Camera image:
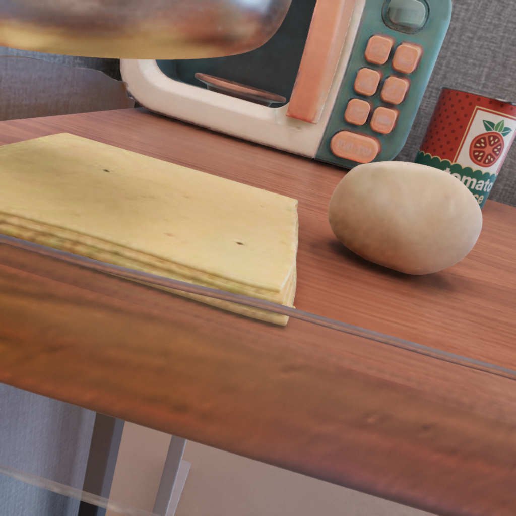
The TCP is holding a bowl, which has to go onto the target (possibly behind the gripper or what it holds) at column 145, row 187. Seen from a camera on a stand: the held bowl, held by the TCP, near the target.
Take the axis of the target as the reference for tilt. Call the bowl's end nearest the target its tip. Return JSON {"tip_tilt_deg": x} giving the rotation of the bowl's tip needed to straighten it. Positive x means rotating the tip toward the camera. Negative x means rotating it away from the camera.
{"tip_tilt_deg": 8}

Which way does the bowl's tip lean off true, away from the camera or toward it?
Away

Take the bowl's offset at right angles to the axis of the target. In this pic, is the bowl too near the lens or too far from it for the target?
Too far

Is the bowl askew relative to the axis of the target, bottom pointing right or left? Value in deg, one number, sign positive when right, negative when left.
12

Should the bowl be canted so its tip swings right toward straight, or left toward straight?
Left

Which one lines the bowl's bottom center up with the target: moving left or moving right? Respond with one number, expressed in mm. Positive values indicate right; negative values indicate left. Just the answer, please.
16

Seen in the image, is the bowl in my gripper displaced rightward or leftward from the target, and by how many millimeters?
Leftward, 16 mm
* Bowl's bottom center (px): (118, 37)
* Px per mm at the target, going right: 3.0
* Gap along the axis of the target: 44 mm
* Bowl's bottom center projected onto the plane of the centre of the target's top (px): (97, 175)
